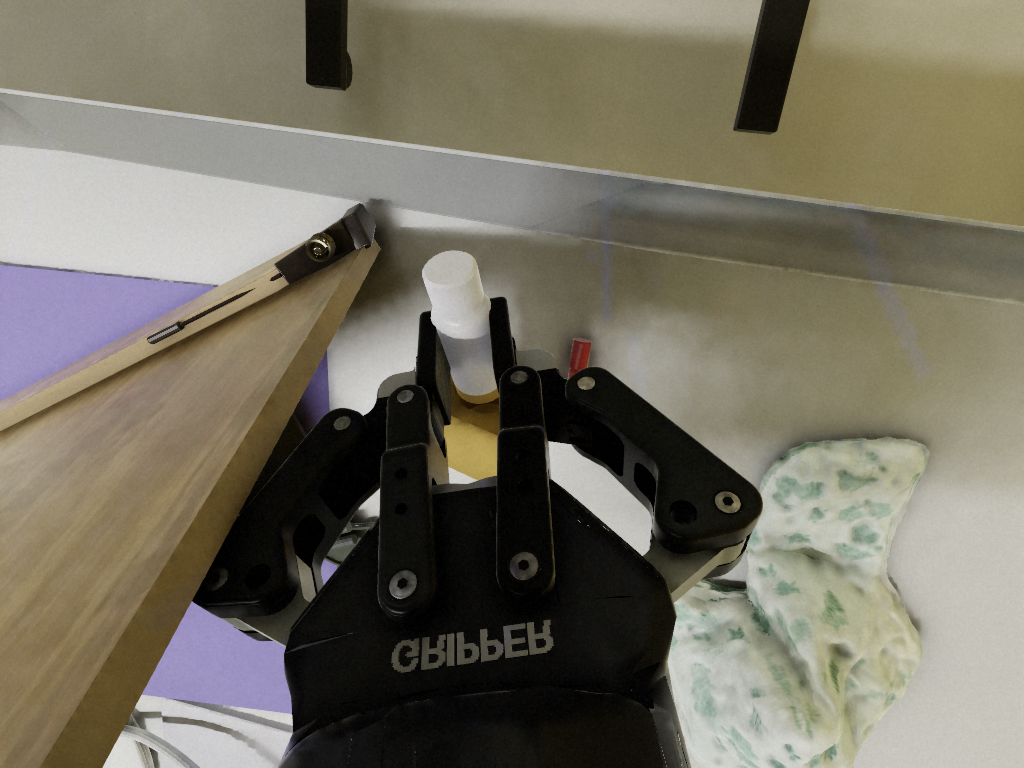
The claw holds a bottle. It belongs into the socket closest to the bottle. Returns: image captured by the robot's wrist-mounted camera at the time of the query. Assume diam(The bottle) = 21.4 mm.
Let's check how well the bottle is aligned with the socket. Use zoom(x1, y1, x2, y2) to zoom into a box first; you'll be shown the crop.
zoom(310, 150, 600, 440)
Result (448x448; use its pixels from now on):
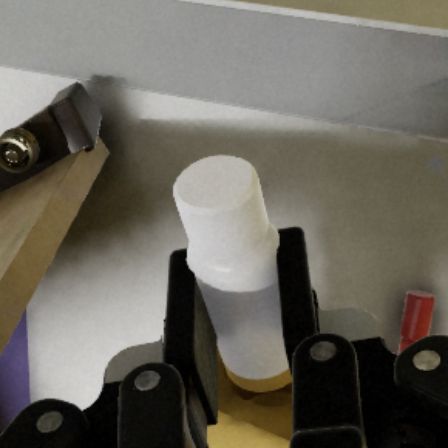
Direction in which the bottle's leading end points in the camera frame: [0.12, 0.58, 0.80]
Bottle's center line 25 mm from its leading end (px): (249, 301)
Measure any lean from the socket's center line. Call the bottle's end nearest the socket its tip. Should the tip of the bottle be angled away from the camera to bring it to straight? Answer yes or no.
no
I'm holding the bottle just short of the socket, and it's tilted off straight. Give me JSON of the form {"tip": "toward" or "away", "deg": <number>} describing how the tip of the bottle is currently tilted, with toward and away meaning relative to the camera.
{"tip": "away", "deg": 2}
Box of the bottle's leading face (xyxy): [228, 331, 305, 395]
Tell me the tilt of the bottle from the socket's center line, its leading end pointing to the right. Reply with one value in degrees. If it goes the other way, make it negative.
8
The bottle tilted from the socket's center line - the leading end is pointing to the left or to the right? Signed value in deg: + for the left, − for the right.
-8
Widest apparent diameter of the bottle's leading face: 78 px
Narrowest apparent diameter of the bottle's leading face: 62 px
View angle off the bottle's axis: 37 degrees
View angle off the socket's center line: 38 degrees
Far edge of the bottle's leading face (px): (264, 331)
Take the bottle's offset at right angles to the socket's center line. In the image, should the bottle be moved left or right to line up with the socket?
Right
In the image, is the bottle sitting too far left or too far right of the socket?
Left
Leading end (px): (266, 362)
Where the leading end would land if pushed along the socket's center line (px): (266, 366)
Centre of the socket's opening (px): (273, 365)
